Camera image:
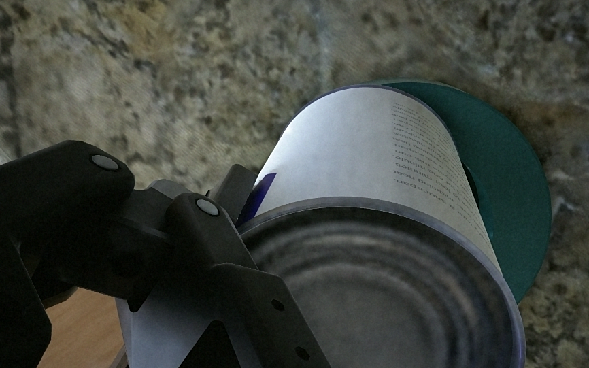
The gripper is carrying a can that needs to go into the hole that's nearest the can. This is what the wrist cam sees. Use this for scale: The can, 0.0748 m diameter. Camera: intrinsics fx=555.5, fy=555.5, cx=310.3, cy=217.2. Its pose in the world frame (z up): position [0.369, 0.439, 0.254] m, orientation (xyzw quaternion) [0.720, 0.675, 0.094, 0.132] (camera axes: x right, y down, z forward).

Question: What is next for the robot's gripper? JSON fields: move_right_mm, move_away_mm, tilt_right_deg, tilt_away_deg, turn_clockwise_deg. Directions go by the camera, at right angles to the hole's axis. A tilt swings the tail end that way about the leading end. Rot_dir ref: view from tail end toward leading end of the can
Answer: {"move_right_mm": 8.9, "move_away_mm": 30.0, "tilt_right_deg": 6, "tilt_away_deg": -5, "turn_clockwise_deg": 0}

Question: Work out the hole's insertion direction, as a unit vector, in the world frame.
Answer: [0.00, 0.00, -1.00]

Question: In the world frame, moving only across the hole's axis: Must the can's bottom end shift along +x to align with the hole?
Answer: Yes

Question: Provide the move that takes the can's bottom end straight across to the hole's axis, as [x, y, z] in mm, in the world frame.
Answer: [27.3, 15.3, 0.0]

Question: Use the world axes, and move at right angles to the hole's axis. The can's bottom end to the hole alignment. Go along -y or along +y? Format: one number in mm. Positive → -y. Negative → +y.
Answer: -15.3
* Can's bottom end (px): (364, 178)
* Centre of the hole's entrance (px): (402, 232)
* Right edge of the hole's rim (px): (491, 208)
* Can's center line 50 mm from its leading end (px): (359, 234)
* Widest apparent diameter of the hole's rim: 182 px
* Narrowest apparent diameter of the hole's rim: 168 px
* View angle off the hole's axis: 21°
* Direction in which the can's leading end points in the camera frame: [0.12, -0.42, 0.90]
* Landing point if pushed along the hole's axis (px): (363, 172)
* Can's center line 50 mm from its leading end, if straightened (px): (372, 218)
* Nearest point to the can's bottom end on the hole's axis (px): (404, 240)
